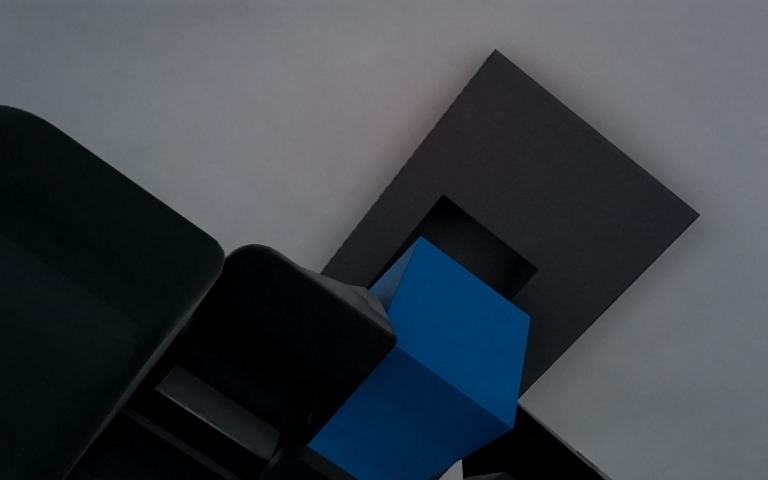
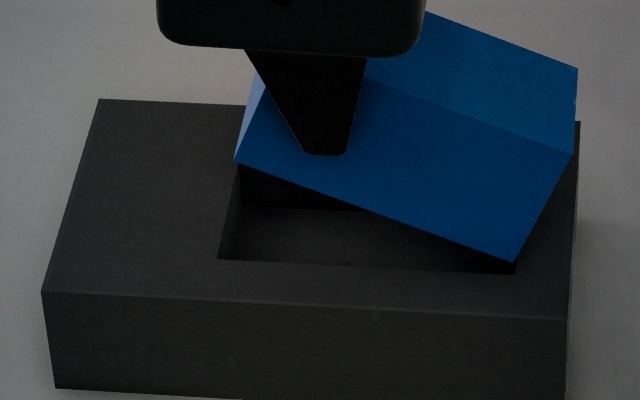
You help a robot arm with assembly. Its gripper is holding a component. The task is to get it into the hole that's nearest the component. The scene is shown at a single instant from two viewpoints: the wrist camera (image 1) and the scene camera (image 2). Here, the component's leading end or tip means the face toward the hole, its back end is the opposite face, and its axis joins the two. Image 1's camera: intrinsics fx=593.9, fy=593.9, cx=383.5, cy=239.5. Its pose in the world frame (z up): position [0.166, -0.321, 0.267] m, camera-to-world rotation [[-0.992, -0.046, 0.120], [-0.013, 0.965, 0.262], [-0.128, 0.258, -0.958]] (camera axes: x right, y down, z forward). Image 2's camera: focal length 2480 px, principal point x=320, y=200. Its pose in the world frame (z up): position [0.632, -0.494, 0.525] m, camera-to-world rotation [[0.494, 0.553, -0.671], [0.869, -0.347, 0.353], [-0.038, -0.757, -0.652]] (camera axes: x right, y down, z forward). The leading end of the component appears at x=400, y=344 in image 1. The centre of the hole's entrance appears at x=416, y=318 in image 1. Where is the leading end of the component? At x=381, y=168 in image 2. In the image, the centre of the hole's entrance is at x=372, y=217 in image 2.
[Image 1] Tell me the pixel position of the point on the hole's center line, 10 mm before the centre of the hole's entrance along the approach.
x=414, y=329

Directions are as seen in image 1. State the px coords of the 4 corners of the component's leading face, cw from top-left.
x=420, y=235, x=531, y=316, x=384, y=426, x=296, y=366

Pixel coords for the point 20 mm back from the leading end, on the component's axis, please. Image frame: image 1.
x=382, y=390

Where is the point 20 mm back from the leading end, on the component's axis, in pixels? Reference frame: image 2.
x=408, y=113

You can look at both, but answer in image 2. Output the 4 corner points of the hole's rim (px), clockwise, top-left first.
x=238, y=162, x=524, y=176, x=515, y=275, x=216, y=259

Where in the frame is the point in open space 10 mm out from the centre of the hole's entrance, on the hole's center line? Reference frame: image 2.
x=371, y=189

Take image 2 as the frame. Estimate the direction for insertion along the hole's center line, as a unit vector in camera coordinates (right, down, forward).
[0.04, 0.76, 0.65]

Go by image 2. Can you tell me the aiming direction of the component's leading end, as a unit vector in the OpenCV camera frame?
[-0.34, 0.72, 0.60]

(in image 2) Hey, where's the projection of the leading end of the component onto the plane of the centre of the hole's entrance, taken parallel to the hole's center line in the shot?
x=382, y=223

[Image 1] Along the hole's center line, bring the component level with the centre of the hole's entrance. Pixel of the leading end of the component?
x=405, y=320

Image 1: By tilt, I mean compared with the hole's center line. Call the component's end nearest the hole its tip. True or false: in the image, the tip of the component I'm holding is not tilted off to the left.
True

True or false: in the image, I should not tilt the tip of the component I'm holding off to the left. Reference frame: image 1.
False

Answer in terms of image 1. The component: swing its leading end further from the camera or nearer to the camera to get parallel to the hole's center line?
Further

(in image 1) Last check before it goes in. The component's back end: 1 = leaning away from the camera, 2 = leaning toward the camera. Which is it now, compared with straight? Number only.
1

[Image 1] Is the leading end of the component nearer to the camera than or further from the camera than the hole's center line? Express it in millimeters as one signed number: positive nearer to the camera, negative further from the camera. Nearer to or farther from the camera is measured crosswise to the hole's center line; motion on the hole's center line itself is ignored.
-2

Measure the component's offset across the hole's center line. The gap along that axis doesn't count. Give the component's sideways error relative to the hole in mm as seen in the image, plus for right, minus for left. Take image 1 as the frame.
-3 mm
